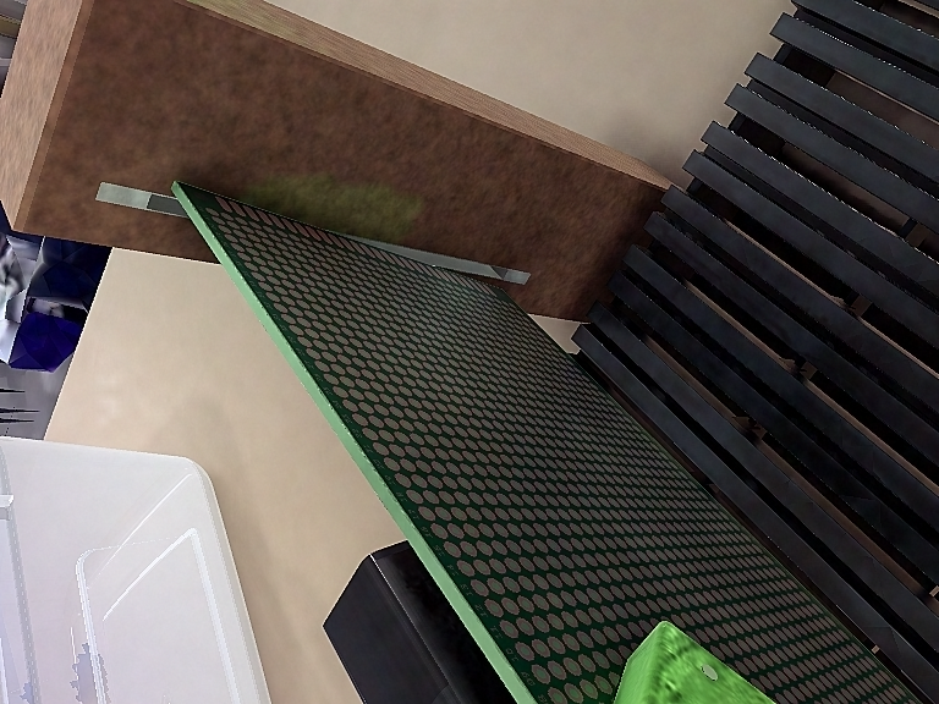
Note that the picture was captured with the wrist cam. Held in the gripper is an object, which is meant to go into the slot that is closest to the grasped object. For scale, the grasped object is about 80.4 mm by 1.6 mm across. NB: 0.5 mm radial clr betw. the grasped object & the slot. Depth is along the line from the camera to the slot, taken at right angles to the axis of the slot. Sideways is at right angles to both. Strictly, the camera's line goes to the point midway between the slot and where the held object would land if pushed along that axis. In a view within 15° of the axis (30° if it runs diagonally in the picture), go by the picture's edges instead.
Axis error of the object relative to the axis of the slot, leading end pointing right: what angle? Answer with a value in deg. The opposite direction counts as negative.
-1

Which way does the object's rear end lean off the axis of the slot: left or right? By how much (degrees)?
1 deg right

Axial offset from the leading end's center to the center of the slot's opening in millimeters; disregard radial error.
0.2 mm

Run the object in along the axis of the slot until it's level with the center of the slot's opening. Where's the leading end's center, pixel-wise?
[366, 247]

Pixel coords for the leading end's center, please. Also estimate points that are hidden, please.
[366, 247]

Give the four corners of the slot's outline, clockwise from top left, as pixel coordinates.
[151, 193], [508, 269], [502, 279], [145, 208]

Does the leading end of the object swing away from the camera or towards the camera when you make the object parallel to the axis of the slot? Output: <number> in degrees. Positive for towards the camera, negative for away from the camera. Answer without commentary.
0

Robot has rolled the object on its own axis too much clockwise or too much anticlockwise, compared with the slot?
clockwise

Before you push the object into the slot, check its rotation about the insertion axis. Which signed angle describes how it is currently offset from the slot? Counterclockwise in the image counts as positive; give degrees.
-6°

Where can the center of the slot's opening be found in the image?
[360, 244]

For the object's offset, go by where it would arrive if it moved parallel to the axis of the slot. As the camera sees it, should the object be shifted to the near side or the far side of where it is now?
the near side

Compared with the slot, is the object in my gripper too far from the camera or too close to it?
It's too far from the camera.

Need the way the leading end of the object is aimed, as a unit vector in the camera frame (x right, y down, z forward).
[-0.54, -0.60, 0.59]

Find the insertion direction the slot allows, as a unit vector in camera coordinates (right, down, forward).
[-0.53, -0.61, 0.59]

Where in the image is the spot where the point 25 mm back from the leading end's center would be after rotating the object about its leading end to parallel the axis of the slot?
[433, 325]
